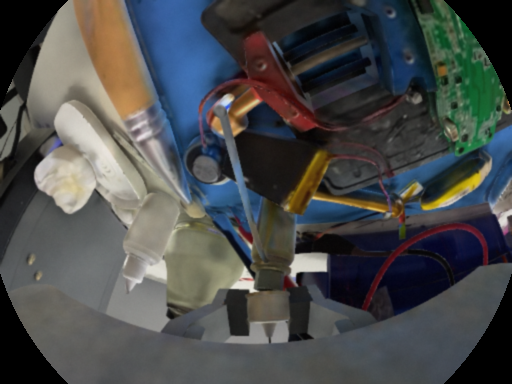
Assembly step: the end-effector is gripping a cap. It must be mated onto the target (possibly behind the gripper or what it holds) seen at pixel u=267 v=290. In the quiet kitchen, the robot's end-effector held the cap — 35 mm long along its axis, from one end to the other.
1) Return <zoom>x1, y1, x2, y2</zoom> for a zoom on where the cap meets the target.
<zoom>220, 260, 320, 360</zoom>
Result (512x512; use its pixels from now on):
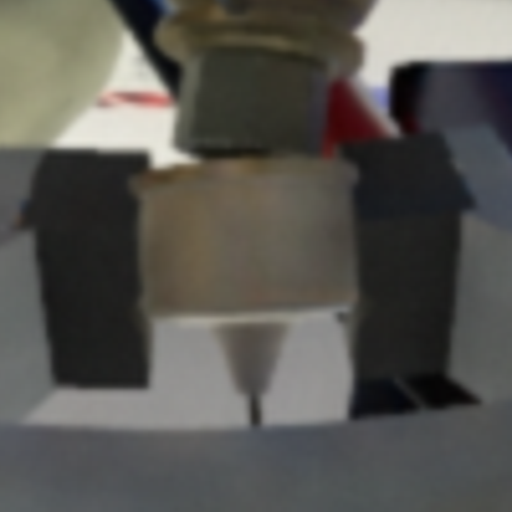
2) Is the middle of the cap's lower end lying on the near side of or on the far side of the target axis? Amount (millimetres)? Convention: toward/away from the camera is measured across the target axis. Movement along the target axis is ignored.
Unclear from this view: probably between 9.0 mm to the near side and 3.0 mm to the far side. A closer look or another angle would help.
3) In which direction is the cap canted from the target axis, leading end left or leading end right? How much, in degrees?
left, 10 deg
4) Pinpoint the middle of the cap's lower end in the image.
[243, 179]
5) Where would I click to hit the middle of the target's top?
[245, 157]
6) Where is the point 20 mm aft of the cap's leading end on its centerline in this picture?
[253, 402]
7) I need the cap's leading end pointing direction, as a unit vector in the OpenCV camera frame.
[-0.02, -0.74, 0.67]
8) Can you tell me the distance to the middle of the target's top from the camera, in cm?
9.0 cm
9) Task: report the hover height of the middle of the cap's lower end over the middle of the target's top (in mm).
2.8 mm
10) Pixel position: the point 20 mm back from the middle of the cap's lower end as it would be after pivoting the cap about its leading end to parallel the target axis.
[209, 400]
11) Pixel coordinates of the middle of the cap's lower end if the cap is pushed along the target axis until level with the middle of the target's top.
[248, 148]
